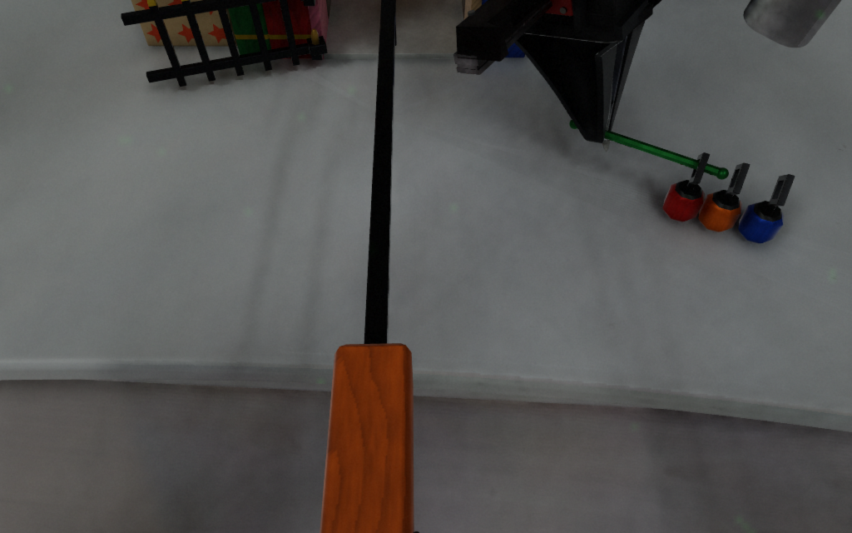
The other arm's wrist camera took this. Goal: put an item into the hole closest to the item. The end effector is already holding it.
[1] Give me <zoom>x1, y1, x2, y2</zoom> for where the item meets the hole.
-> <zoom>660, 120, 780, 240</zoom>
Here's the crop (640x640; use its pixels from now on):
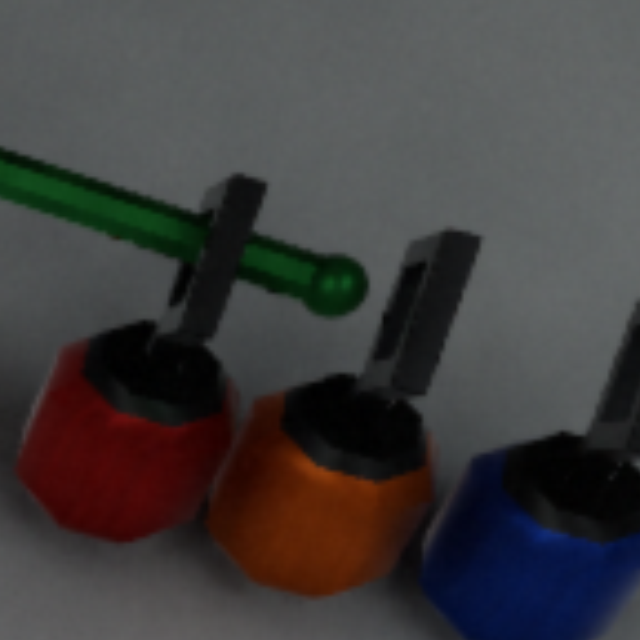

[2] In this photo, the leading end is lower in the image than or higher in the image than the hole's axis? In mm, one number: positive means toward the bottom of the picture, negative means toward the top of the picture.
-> -0.5

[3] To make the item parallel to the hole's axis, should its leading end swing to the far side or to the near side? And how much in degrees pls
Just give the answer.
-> Far side, 13.5°

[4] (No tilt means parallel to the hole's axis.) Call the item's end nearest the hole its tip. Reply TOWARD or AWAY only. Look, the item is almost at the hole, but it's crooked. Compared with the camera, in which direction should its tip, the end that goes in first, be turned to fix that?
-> AWAY

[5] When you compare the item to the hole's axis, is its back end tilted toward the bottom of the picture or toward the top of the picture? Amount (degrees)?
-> Up, 4.2°

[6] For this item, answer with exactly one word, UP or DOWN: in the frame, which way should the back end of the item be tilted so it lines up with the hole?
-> DOWN

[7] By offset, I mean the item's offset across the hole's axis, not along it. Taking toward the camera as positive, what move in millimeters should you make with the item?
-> -3.7 mm

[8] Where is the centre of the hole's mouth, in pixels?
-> (399, 312)

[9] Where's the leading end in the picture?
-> (365, 297)

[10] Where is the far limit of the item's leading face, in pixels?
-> (367, 298)

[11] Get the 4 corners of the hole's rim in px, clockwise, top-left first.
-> (405, 267), (428, 260), (393, 358), (371, 362)

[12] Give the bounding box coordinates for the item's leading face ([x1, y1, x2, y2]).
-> [352, 270, 378, 324]

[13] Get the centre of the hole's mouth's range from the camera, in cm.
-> 31.6 cm

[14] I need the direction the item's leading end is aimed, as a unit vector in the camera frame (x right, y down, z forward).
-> [0.82, 0.40, -0.41]

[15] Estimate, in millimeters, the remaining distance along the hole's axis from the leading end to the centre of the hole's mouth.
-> 3.6 mm

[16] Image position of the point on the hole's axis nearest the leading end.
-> (355, 301)

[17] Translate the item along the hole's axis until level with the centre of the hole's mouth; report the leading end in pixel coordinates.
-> (410, 309)
